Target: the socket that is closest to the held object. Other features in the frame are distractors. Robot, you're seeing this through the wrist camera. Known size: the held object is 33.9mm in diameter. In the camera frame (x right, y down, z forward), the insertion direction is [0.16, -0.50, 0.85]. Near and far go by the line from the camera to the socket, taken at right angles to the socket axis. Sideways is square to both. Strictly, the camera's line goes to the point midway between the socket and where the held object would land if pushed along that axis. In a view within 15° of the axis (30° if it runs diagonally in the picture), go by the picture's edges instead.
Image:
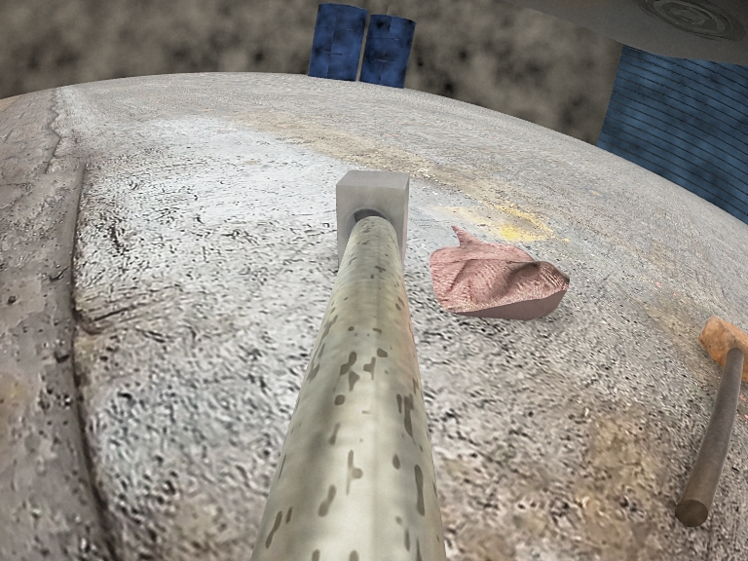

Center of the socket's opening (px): [367, 229]
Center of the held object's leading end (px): [373, 238]
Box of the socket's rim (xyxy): [346, 209, 390, 249]
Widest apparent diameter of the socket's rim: 45 px
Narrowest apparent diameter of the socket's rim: 40 px
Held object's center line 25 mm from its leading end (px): [372, 247]
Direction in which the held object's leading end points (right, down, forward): [0.02, -0.34, 0.94]
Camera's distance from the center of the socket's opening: 29.4 cm
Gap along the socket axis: 18.9 mm
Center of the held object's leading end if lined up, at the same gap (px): [363, 239]
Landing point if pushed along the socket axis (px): [377, 229]

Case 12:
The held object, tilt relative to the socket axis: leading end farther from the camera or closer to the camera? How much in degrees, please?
13° farther

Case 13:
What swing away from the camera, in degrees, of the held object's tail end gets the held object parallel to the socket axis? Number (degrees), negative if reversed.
13

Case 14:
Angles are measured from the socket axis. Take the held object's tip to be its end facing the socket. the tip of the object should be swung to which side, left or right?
right

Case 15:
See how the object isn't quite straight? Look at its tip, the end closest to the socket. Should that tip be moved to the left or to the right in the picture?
Right

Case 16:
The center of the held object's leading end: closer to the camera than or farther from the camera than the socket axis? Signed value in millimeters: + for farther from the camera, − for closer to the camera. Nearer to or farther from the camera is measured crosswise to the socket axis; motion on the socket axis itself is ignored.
-3.9

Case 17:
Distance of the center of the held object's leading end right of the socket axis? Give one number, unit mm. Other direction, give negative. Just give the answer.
6.5

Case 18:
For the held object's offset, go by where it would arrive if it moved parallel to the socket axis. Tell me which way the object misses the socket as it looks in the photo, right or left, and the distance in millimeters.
Right, 6.5 millimeters
